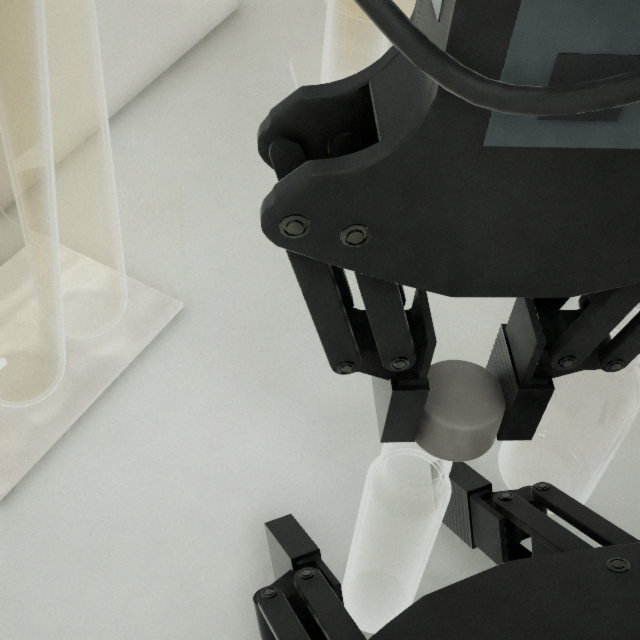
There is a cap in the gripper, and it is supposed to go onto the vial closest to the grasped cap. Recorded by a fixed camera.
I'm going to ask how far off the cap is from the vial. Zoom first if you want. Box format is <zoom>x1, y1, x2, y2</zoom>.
<zoom>370, 340, 550, 520</zoom>
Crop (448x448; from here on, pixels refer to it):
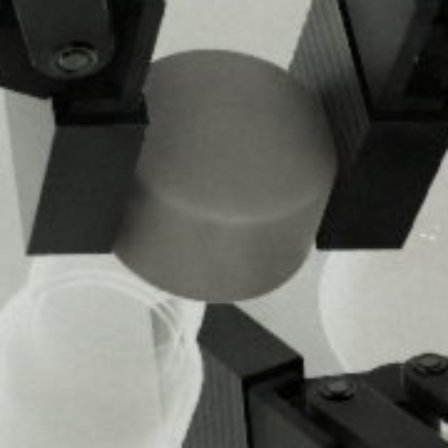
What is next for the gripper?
Swing the cap's top 3° toward the camera, pivoting on its leading end. Move the cap 6 mm left and 6 mm toward the camera. Then guide it straight on.
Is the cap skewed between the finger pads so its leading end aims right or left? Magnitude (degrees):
0°
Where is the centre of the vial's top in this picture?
(119, 279)
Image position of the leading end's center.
(203, 216)
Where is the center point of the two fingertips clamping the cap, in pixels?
(199, 173)
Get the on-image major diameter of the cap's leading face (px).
224 px
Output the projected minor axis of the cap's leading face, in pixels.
169 px
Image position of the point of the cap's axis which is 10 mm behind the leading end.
(223, 145)
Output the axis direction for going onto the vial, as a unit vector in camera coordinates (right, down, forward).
[-0.08, 0.67, 0.74]
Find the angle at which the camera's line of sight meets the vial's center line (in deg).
36°
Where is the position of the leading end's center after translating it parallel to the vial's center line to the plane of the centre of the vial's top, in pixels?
(194, 245)
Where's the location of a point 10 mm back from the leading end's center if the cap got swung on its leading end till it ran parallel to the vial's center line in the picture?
(224, 150)
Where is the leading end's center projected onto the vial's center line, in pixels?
(127, 250)
